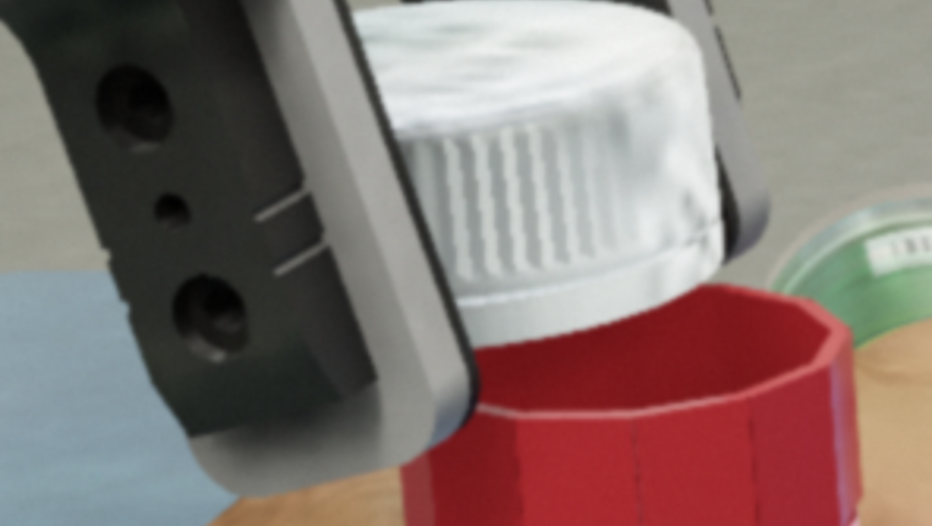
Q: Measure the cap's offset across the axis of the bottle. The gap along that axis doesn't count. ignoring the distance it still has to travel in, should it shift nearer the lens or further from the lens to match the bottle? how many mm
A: nearer the lens, 4.1 mm
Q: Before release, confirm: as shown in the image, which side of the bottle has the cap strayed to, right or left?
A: Left
